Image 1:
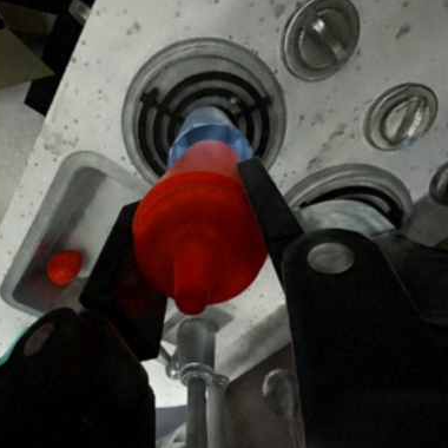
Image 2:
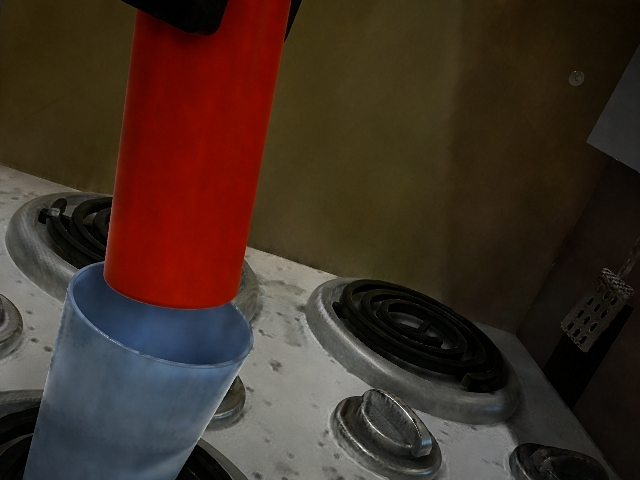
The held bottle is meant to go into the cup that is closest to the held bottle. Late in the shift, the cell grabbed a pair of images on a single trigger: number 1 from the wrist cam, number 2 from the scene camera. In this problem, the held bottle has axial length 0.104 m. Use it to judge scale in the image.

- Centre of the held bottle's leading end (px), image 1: (209, 170)
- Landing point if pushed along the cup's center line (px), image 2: (162, 310)
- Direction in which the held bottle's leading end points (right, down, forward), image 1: [0.09, -0.30, 0.95]
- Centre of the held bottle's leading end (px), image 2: (171, 286)
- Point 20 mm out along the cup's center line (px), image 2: (190, 241)
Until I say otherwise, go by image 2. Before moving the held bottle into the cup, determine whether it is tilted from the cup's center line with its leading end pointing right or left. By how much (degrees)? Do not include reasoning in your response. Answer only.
Right, 11°
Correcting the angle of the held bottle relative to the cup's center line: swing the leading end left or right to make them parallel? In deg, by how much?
Left, 11°
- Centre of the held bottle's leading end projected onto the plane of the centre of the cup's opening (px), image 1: (209, 165)
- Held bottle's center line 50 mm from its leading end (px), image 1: (205, 199)
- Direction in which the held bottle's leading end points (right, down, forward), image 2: [-0.19, 0.95, 0.24]
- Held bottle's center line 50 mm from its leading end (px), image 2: (202, 86)
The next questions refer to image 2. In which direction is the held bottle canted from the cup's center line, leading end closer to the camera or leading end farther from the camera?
Closer
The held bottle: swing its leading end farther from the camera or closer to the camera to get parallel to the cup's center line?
Farther
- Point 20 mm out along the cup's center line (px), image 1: (212, 181)
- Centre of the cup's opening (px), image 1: (210, 165)
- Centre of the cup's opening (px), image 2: (164, 310)
